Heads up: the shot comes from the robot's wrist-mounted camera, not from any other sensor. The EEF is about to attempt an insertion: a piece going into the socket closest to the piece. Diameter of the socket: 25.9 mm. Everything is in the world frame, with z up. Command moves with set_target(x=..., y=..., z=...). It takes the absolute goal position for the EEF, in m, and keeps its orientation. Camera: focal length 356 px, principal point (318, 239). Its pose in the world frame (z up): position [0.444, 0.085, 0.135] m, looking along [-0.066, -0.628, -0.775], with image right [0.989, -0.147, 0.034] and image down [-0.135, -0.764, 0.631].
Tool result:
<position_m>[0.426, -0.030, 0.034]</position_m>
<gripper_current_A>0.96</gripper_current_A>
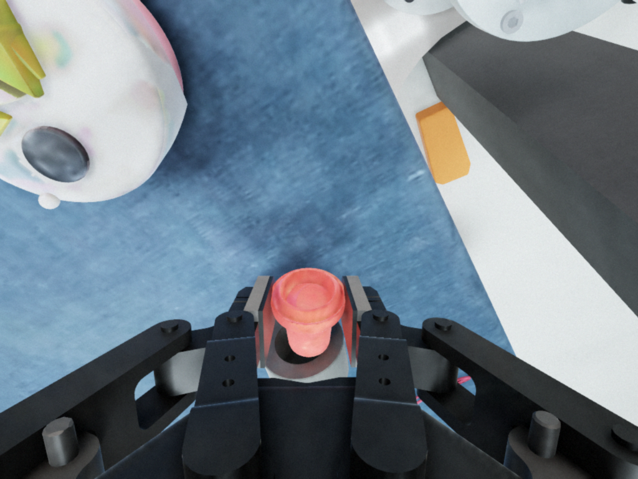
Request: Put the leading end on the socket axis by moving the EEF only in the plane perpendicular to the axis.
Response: set_target(x=0.422, y=-0.030, z=0.030)
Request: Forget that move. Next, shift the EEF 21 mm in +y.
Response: set_target(x=0.426, y=-0.009, z=0.034)
